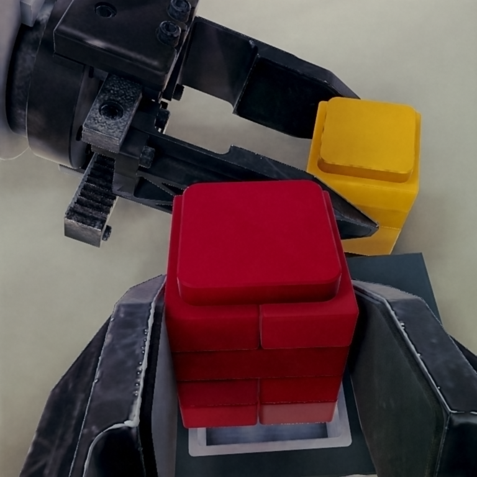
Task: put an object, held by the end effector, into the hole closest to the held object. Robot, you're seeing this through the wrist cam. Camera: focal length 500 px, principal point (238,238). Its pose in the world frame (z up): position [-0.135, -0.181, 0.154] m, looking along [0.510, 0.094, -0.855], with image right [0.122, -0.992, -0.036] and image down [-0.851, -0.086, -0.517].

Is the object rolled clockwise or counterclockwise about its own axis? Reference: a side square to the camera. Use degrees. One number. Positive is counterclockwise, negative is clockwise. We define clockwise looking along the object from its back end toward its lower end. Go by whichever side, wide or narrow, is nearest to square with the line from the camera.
4
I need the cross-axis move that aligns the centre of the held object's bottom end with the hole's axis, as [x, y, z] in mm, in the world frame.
[0.1, -2.3, 0.0]
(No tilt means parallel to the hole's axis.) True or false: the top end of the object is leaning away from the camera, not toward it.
True
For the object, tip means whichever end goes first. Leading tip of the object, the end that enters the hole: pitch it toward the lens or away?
Away
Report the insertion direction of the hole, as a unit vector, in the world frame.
[0.00, 0.00, -1.00]
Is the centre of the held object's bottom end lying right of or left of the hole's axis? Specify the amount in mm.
Left, 2 mm
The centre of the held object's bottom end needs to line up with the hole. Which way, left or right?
Right
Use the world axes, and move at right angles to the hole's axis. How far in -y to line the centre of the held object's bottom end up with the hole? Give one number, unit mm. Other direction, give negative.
2
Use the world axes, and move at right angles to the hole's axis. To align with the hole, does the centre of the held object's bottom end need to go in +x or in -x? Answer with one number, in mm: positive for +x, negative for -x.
0
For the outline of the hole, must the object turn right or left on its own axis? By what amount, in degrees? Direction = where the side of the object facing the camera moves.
Right, 1°
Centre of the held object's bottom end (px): (254,361)
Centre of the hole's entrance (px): (263,370)
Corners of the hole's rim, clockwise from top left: (195,313), (321,304), (342,437), (197,446)
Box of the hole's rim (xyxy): [195, 304, 342, 446]
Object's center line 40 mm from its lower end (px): (255,240)
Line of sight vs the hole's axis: 16°
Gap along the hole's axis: 7 mm
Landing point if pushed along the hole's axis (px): (254,369)
